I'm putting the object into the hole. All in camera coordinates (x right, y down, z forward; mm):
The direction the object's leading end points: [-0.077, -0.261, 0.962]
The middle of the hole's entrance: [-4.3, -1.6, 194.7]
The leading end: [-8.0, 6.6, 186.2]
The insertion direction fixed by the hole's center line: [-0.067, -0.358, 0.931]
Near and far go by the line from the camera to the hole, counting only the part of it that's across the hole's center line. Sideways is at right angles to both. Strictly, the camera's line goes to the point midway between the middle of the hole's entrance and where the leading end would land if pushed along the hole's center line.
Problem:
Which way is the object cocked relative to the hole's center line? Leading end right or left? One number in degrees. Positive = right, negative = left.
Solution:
-1
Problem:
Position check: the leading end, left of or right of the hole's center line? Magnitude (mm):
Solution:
left, 5 mm
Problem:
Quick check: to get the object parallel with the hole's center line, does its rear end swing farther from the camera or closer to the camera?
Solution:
farther
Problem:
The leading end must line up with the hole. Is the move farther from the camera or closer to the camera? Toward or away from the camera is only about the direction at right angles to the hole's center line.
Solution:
closer
